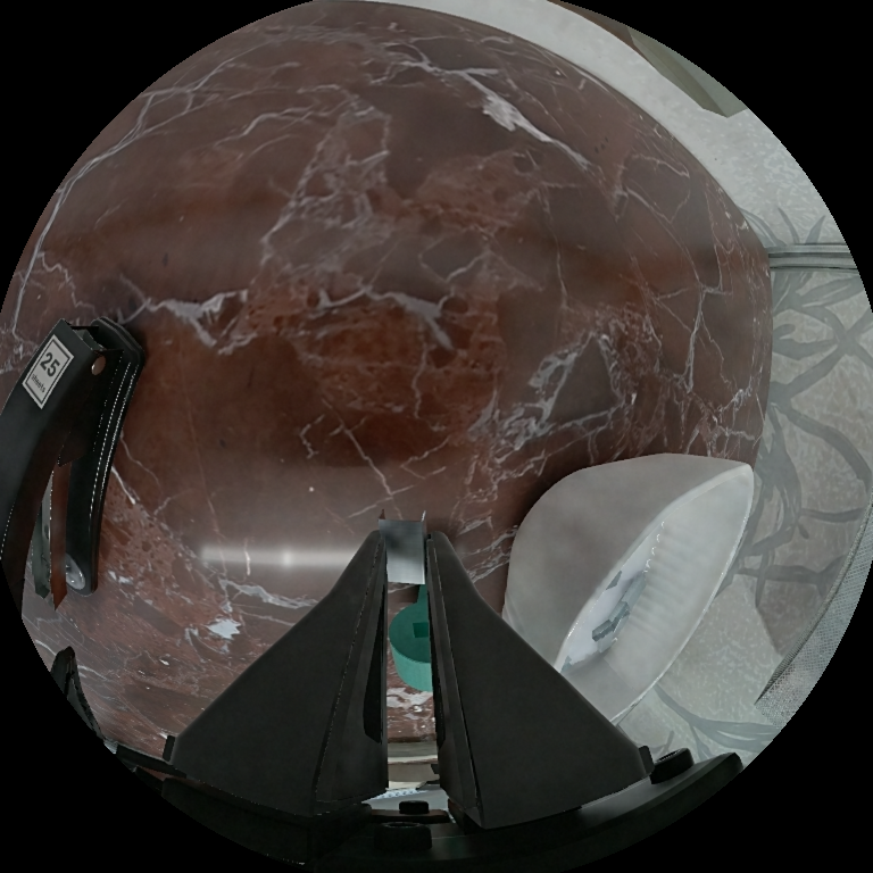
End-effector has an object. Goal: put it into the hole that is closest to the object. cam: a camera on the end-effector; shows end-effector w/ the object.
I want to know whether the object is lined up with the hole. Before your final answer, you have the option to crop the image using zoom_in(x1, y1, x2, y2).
zoom_in(320, 450, 530, 660)
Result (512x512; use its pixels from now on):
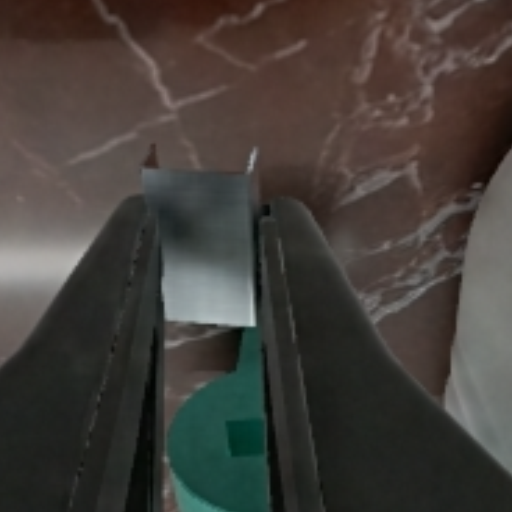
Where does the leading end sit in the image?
[212, 308]
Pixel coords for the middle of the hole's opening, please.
[272, 435]
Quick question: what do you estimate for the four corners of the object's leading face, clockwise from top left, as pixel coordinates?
[168, 290], [264, 297], [258, 326], [158, 318]
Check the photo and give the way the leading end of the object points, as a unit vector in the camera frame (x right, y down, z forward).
[0.02, 0.96, 0.26]
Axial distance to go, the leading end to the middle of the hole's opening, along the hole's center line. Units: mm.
34 mm
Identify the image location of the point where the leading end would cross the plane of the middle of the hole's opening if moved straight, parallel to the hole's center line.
[230, 463]
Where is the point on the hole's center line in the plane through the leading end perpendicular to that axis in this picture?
[262, 280]
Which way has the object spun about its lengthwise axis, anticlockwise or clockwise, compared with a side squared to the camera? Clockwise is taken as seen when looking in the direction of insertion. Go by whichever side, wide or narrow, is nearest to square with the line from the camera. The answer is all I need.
clockwise
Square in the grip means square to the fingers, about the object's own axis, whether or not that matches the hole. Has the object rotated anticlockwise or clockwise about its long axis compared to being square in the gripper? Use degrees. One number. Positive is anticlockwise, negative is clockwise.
-10
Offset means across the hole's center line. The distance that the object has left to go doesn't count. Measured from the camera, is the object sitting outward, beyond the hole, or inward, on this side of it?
Inward
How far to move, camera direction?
5 mm away from the camera.
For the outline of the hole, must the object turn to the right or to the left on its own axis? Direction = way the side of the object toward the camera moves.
right
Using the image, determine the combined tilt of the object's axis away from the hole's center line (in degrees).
1°
